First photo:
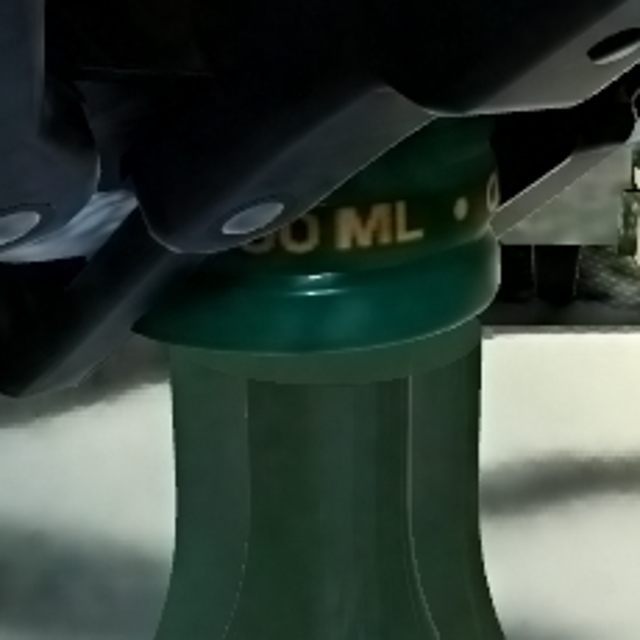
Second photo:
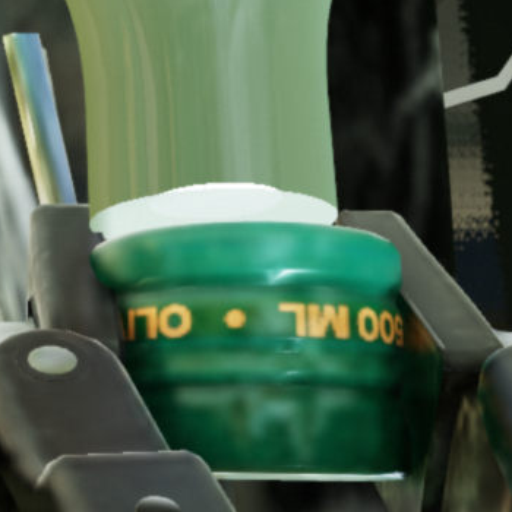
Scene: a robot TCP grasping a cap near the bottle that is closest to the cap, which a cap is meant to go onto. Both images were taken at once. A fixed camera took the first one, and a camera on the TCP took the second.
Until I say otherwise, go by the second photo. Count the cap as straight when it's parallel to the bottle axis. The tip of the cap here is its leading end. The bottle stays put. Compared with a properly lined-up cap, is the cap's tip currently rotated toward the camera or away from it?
The tip is rotated 4° toward the camera.
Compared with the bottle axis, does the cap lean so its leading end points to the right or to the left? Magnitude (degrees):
2° right
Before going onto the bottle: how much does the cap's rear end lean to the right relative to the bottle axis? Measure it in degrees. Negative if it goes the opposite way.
-2
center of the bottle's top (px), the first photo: (326, 328)
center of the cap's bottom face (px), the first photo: (302, 303)
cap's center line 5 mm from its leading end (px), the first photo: (299, 241)
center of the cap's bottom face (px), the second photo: (240, 246)
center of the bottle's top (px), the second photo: (211, 221)
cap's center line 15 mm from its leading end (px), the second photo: (245, 394)
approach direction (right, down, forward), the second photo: [0.01, -0.95, 0.30]
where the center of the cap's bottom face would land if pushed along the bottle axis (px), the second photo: (238, 220)
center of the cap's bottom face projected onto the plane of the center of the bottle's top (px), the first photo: (303, 337)
